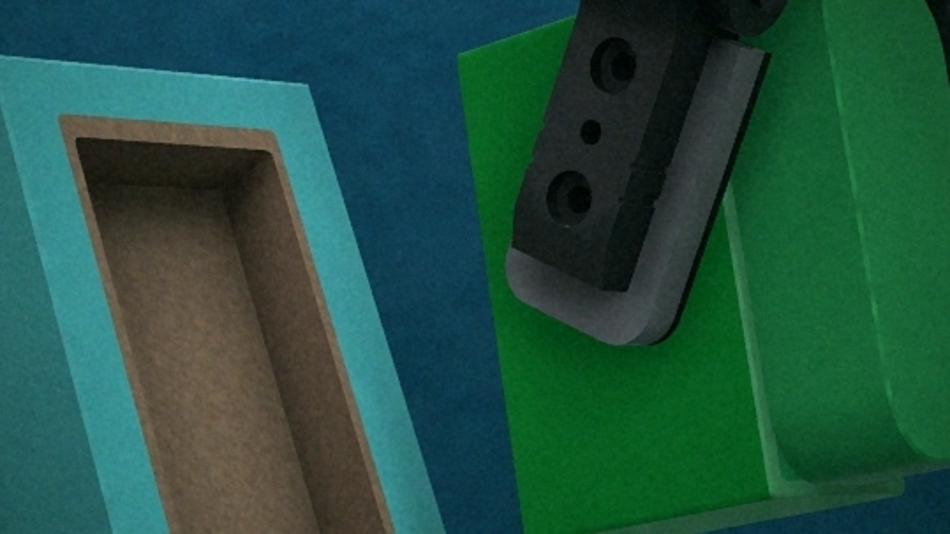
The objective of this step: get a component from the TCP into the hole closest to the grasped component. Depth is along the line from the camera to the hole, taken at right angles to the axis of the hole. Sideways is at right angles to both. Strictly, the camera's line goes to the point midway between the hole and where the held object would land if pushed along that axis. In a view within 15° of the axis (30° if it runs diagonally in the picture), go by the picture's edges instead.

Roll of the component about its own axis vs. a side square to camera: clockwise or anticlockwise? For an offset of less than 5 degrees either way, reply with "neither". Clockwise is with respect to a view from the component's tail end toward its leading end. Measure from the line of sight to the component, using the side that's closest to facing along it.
clockwise
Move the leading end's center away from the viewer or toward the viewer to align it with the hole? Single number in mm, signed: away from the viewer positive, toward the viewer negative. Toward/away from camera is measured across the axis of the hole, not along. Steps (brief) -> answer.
Leading end at (562, 300), hole at (237, 360)
Gap along the axis ≈ 42.7 mm
Pushed straight in, it lands at (356, 434)
Its miss has a component of 57.2 px away from the viewer
Scale that way ≈ 5.14 px/mm
Offset = 57.2 / 5.14 = 11.1 mm
Final answer: -11.1
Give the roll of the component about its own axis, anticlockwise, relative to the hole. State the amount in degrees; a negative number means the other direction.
+1
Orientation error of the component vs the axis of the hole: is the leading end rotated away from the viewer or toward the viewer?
toward
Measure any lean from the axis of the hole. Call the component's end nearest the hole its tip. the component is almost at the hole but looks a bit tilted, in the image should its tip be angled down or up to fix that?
its tip should be angled down.
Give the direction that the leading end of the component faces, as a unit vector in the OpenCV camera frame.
[-0.77, 0.22, 0.59]
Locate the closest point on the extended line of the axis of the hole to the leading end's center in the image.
(439, 217)
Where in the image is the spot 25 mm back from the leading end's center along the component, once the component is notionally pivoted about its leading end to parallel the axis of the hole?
(698, 212)
